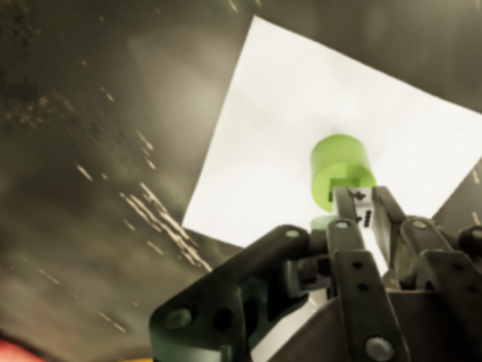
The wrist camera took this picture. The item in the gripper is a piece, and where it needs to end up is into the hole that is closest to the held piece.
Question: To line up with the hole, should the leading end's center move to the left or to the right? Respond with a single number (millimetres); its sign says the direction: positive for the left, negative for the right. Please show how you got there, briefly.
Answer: Leading end at [355, 198], hole at [344, 190]
Gap along the axis ≈ 14.2 mm
Pushed straight in, it lands at [351, 182]
Its miss has a component of 9.0 px to the right
Scale that way ≈ 1.78 px/mm
Offset = 9.0 / 1.78 = 5.1 mm
Answer: 5.1
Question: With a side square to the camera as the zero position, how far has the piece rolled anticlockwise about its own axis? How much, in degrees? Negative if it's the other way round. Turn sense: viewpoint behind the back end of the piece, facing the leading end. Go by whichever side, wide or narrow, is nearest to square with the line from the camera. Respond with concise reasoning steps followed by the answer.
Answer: Across its leading end, its midline runs from [340, 198] to [369, 199]
Square to the camera, that would run from [340, 201] to [369, 195]
So it's rolled about 17° clockwise
Answer: -17
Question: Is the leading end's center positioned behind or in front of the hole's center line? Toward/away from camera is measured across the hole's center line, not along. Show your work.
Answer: Leading end at [355, 198], hole at [344, 190]
Gap along the axis ≈ 14.2 mm
Pushed straight in, it lands at [351, 182]
Its miss has a component of 6.6 px toward the viewer
Scale that way ≈ 1.41 px/mm
Offset = 6.6 / 1.41 = 4.7 mm
Answer: In front
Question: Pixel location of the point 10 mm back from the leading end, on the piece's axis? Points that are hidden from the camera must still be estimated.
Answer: [357, 211]
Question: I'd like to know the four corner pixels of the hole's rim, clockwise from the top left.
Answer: [330, 177], [360, 178], [357, 202], [327, 202]
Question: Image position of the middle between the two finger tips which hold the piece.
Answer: [358, 204]
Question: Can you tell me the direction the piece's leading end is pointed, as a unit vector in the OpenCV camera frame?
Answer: [0.02, -0.51, 0.86]
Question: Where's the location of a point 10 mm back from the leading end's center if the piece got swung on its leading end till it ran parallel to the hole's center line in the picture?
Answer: [357, 211]
